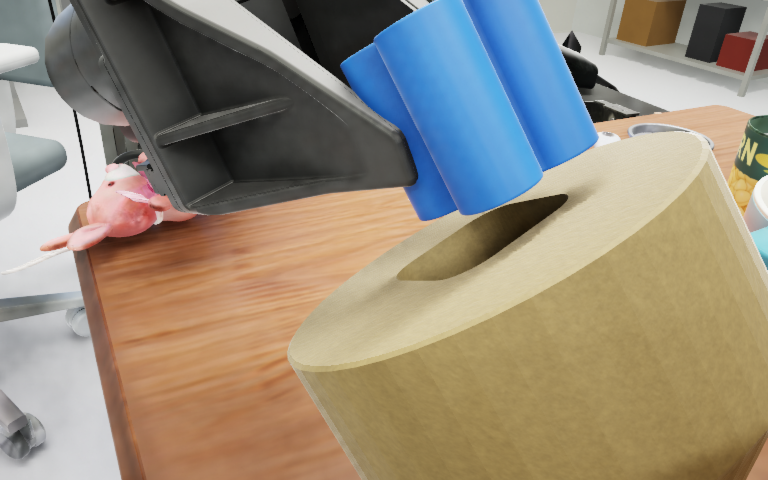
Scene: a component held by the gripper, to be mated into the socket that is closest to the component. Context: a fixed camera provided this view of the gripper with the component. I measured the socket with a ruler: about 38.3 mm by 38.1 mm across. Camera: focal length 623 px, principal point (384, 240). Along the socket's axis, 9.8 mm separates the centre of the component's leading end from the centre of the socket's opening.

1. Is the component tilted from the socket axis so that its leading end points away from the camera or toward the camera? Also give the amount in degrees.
Away, 2°
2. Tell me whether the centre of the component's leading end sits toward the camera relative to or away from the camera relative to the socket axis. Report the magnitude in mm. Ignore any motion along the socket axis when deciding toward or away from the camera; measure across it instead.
Toward, 3.4 mm
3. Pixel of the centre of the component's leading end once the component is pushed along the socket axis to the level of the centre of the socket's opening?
(524, 217)
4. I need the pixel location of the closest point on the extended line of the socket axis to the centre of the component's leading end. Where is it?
(458, 202)
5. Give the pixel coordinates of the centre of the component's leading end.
(505, 180)
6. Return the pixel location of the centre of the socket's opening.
(477, 238)
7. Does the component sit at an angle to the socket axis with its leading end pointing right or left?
Left
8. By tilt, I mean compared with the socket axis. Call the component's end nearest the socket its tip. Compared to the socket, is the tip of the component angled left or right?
Left.
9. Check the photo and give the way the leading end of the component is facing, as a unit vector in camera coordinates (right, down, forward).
[0.46, 0.87, 0.19]
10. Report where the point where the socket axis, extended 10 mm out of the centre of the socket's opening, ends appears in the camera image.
(457, 201)
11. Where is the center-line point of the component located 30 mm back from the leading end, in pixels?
(446, 58)
